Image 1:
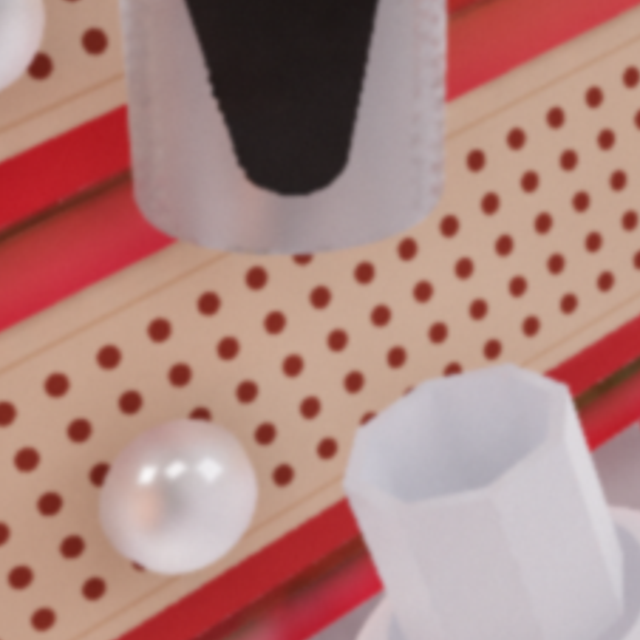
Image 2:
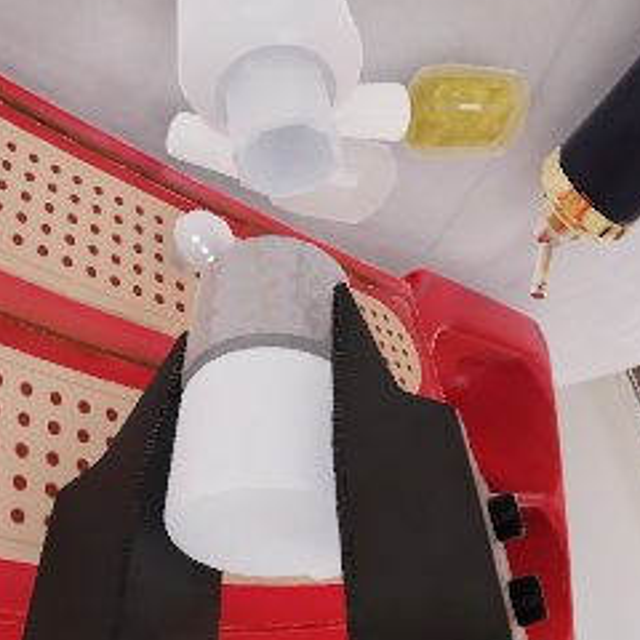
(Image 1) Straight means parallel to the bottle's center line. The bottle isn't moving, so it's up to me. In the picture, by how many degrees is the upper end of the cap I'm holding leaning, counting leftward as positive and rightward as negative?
-17.7°
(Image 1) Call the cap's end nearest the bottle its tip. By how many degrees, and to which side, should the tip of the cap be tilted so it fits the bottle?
17.7° to the right
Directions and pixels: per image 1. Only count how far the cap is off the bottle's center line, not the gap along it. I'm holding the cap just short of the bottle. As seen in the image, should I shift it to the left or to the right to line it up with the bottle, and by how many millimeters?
To the right, 5.6 mm
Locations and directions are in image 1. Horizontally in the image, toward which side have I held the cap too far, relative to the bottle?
The left.
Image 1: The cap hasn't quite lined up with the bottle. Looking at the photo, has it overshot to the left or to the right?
It has overshot to the left.
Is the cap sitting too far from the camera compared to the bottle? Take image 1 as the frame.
Yes
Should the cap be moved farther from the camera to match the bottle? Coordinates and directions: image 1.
No
